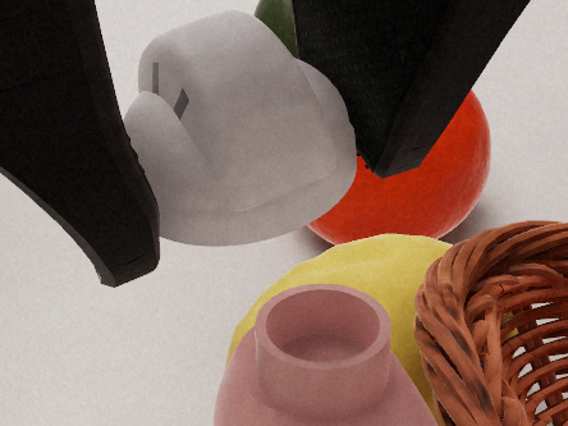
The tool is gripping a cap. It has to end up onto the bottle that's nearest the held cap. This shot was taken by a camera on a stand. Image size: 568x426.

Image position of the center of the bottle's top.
(322, 323)

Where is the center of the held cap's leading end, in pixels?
(240, 178)

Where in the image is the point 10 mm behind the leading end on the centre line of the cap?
(226, 105)

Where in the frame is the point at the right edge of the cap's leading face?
(357, 164)

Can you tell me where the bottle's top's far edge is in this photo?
(318, 282)

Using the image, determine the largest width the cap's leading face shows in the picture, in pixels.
234

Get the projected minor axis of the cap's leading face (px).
130

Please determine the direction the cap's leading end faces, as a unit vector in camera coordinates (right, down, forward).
[0.16, 0.74, 0.65]

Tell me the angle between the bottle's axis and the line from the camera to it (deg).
51

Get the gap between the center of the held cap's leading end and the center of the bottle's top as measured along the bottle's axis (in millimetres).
25

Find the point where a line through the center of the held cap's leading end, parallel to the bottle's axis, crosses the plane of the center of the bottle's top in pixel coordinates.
(250, 337)

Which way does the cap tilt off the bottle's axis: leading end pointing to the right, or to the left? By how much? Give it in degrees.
5° right

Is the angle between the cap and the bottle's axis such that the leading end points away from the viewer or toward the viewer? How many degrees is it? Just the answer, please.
4° away

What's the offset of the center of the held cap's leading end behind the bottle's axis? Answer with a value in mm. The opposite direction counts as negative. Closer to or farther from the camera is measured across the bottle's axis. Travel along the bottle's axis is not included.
-3

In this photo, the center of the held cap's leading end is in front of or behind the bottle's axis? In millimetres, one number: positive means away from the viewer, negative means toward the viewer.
-3

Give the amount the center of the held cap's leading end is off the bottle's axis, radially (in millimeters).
10
